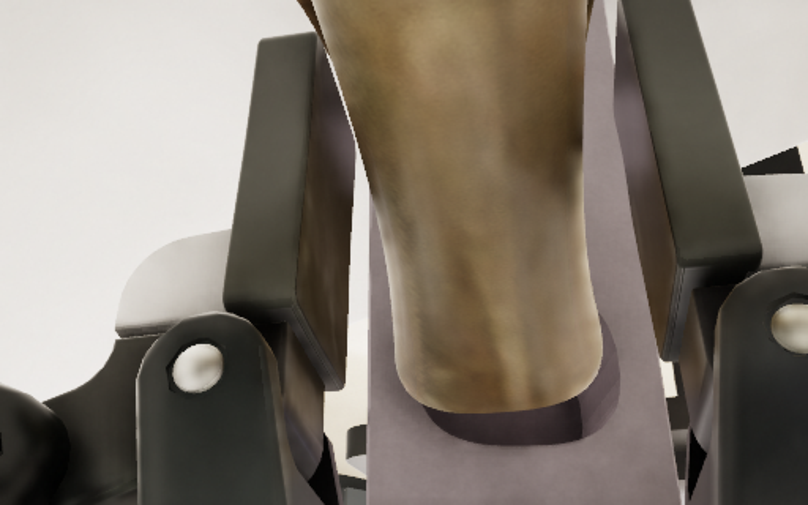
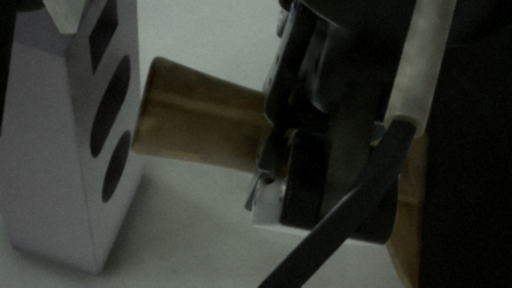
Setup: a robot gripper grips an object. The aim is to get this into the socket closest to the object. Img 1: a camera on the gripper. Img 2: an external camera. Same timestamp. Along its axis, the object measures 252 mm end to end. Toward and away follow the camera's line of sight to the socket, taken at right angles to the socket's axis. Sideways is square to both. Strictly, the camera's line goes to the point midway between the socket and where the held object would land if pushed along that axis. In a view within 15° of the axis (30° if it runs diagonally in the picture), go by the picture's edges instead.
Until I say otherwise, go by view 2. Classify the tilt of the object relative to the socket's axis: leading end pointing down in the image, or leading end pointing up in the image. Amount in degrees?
4 deg down

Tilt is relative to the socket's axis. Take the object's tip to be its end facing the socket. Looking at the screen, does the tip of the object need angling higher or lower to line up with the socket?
Higher

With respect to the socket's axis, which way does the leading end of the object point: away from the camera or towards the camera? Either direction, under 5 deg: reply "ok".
Towards

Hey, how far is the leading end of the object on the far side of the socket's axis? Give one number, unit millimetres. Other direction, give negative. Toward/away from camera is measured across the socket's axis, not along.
2.4

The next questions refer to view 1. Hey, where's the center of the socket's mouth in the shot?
(517, 363)

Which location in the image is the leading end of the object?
(497, 344)

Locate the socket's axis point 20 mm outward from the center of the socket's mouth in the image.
(534, 319)

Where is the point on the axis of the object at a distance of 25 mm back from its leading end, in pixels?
(485, 255)

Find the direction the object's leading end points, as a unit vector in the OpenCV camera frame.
[0.15, 0.59, 0.79]

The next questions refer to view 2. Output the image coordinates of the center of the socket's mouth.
(111, 106)

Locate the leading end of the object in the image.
(141, 104)

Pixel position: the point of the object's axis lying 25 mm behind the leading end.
(213, 122)

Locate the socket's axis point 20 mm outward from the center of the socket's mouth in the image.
(167, 124)

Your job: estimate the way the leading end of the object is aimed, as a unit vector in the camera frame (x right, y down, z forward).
[-0.96, -0.24, -0.14]

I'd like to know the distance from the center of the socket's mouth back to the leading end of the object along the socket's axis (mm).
8.9

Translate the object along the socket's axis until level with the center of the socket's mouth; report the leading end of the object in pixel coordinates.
(116, 96)

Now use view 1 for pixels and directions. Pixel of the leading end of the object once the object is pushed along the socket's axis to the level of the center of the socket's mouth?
(491, 362)

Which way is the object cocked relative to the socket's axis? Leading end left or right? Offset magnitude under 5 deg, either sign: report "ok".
Right
